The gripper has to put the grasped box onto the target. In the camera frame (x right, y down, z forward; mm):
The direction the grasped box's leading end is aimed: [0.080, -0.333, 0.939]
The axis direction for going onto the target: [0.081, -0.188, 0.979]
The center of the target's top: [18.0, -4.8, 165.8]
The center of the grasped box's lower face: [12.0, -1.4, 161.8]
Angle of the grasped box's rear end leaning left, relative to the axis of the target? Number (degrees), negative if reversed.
0

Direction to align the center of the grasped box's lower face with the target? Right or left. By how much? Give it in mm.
right, 5.6 mm

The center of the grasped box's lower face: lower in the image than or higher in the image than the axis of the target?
lower

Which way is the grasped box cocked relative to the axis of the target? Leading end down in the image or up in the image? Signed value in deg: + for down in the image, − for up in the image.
-9
